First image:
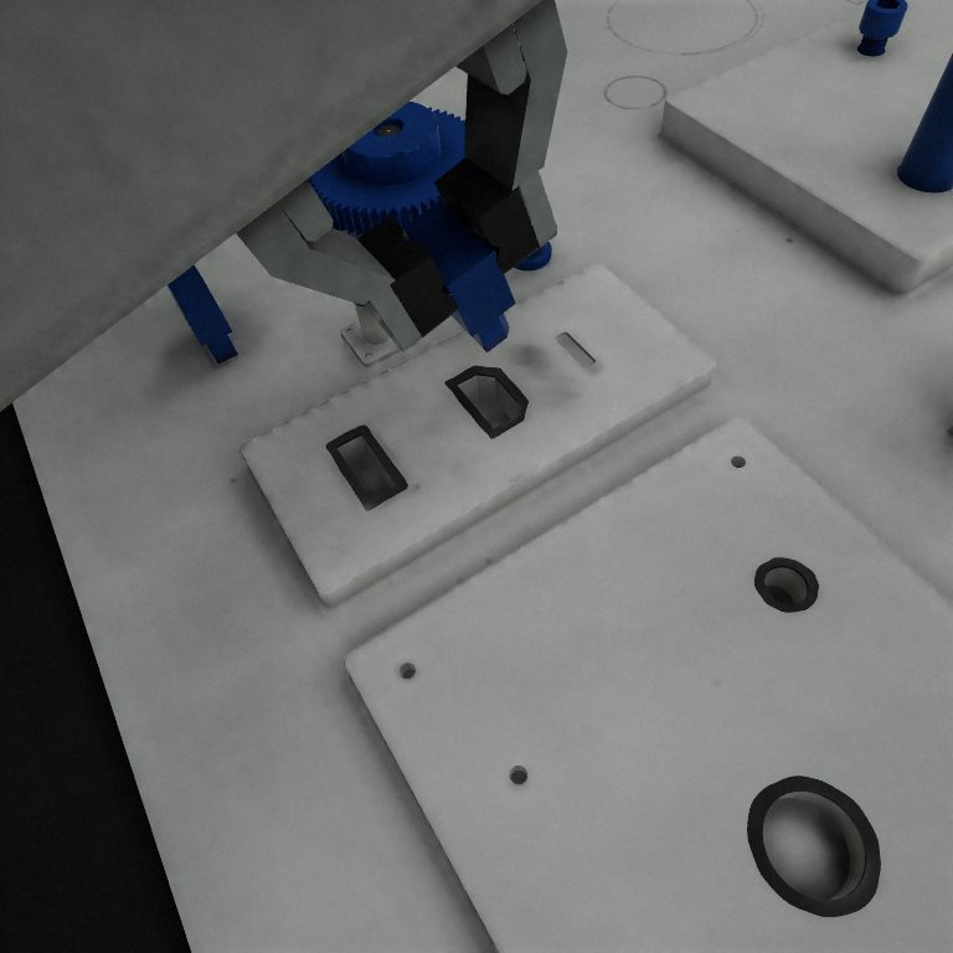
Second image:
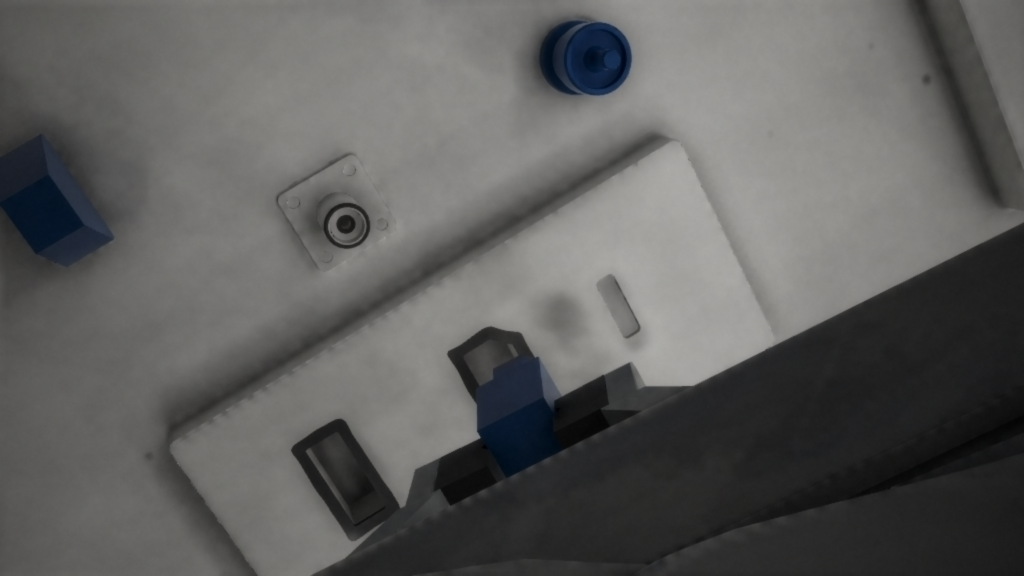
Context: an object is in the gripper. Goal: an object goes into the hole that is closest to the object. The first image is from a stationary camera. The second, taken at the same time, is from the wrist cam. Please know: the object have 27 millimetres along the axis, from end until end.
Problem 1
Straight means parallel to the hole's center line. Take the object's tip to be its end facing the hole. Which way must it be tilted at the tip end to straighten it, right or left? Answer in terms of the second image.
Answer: left

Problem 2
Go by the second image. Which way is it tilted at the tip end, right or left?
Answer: right

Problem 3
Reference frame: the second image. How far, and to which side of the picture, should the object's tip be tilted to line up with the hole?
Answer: 13° to the left

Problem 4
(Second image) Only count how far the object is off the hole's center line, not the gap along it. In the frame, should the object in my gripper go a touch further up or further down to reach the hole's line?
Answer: down

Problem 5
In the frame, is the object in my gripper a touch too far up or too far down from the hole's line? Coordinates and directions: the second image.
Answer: up

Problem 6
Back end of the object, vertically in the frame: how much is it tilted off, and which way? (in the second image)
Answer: 6°, down
